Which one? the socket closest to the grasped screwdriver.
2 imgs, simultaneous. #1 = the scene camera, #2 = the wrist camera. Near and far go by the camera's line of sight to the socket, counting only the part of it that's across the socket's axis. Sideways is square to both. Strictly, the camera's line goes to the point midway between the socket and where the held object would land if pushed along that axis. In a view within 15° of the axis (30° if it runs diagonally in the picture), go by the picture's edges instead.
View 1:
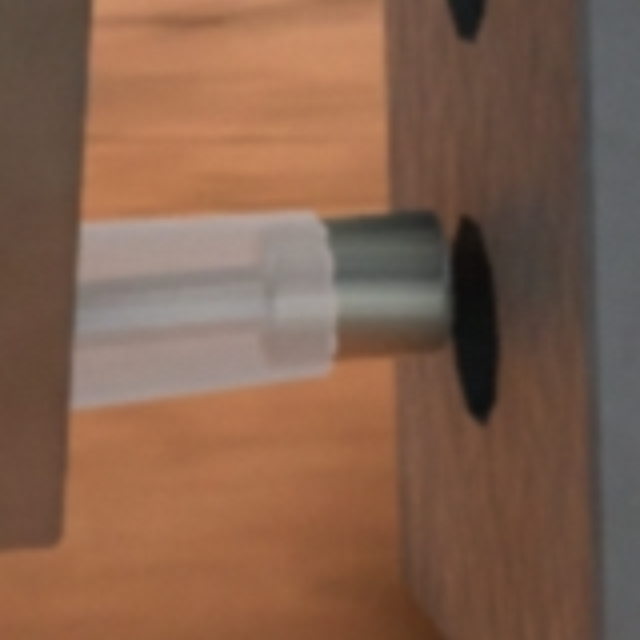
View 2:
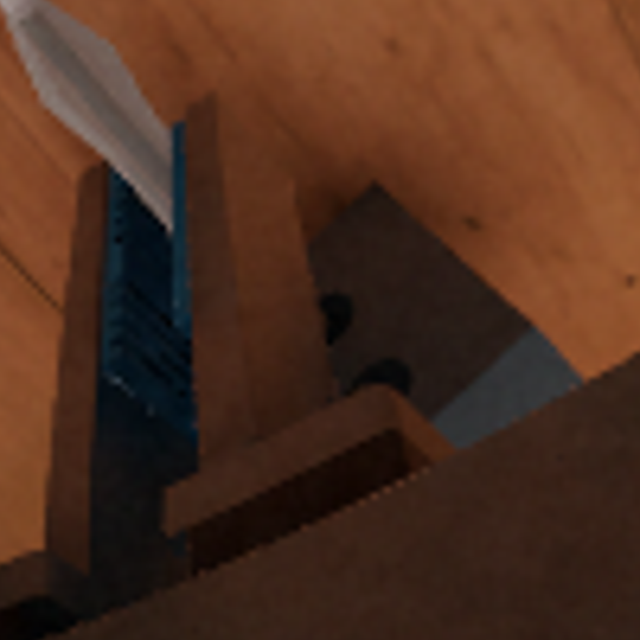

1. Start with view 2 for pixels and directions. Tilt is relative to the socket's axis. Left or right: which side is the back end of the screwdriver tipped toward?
Right
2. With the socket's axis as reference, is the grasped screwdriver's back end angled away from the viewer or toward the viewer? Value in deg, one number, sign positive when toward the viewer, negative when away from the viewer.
-1
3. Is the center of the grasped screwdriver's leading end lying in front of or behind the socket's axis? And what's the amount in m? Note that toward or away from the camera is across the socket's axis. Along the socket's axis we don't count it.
0.0030 m in front
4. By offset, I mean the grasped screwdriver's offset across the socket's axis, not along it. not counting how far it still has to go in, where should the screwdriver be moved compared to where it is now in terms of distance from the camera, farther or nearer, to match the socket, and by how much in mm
farther, 3.0 mm
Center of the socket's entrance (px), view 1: [473, 319]
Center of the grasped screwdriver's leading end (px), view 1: [440, 280]
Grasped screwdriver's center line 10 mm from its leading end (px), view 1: [277, 296]
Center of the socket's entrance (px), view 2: [324, 321]
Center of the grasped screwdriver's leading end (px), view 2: [308, 333]
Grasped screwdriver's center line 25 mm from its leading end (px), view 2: [223, 241]
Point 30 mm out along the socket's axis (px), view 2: [219, 216]
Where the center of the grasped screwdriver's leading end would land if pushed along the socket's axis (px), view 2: [318, 342]
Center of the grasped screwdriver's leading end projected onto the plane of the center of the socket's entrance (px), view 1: [484, 277]
